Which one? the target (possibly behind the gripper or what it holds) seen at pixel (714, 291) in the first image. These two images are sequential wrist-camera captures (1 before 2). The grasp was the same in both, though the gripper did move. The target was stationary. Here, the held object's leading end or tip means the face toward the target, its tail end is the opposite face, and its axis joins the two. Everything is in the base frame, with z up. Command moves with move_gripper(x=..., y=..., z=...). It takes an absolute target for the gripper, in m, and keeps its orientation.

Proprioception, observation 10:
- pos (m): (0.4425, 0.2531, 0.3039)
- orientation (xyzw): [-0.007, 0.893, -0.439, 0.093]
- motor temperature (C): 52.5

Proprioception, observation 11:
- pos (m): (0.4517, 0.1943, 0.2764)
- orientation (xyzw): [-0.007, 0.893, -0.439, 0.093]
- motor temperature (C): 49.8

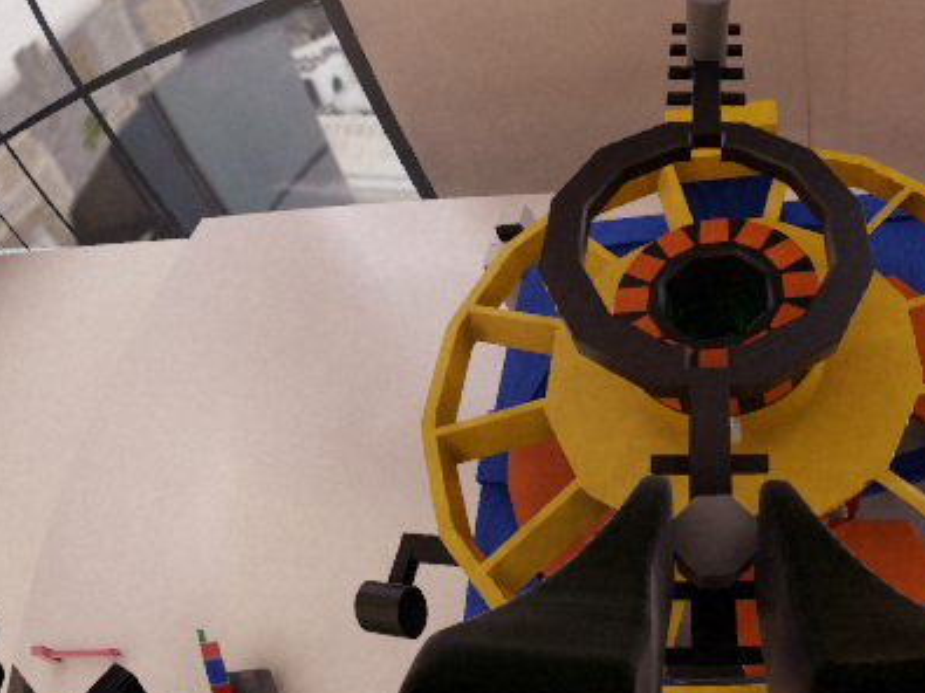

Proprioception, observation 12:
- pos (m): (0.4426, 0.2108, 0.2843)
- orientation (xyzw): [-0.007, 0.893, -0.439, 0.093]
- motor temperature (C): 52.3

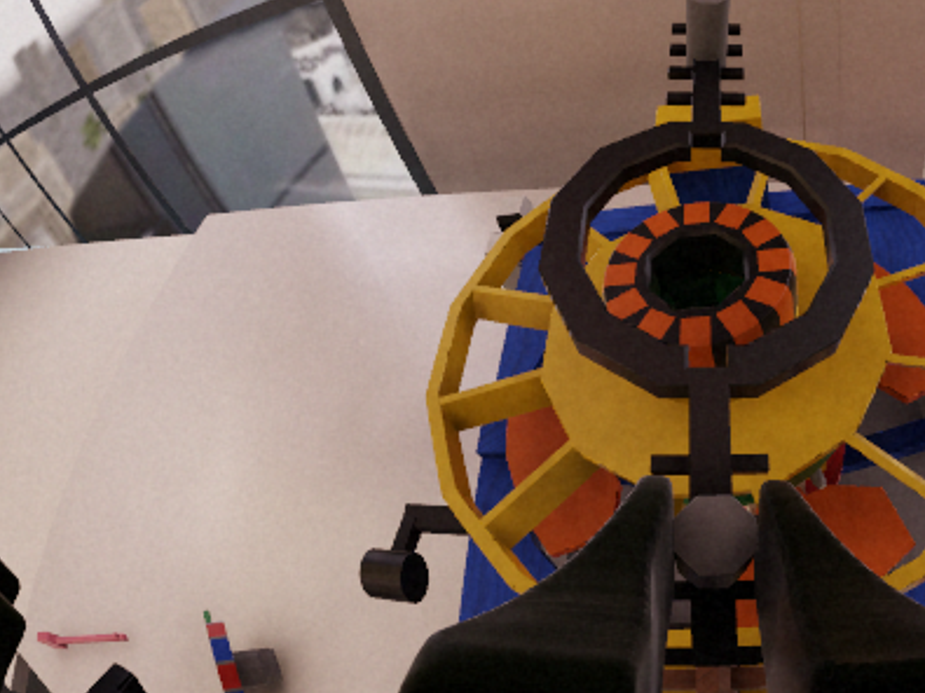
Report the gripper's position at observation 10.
(0.4425, 0.2531, 0.3039)
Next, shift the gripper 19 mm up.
move_gripper(x=0.4426, y=0.2108, z=0.3033)
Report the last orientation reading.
[-0.007, 0.893, -0.439, 0.093]
